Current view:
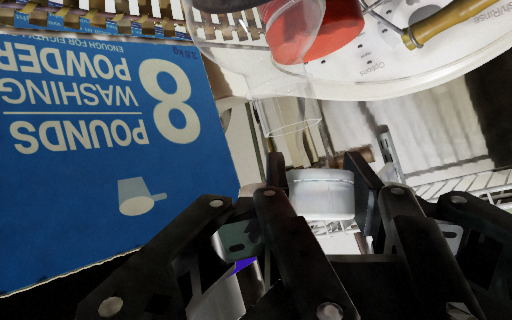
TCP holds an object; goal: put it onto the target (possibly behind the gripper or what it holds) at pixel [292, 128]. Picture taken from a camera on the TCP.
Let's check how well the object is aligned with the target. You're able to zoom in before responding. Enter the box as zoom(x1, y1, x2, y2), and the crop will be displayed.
zoom(190, 90, 360, 260)
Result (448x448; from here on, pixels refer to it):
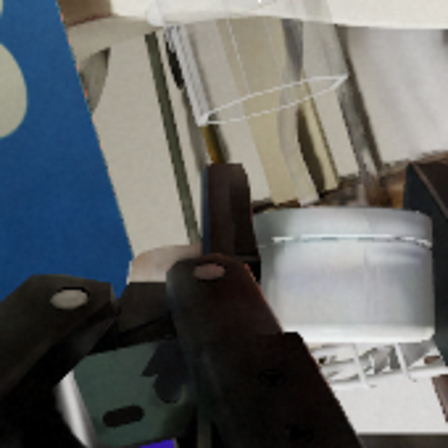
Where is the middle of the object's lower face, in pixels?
x=334, y=221
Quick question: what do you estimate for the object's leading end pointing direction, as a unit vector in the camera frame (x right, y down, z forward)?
[0.00, -0.98, 0.20]
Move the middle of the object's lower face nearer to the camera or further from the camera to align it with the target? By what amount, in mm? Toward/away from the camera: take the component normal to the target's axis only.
Can't tell exactly from this view: somewhere between 11 mm nearer and 3 mm further. I'd look again from closer, or from another side.
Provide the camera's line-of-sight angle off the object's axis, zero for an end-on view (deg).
81
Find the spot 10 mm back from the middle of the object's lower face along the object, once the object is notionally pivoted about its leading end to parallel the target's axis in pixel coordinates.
x=352, y=280
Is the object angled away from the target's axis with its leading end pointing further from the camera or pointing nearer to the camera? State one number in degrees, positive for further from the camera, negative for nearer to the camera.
9
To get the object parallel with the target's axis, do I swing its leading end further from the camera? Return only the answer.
No
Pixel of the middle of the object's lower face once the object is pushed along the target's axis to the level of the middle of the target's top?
x=297, y=95
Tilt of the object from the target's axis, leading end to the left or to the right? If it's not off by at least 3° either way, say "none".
Right
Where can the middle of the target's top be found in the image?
x=270, y=101
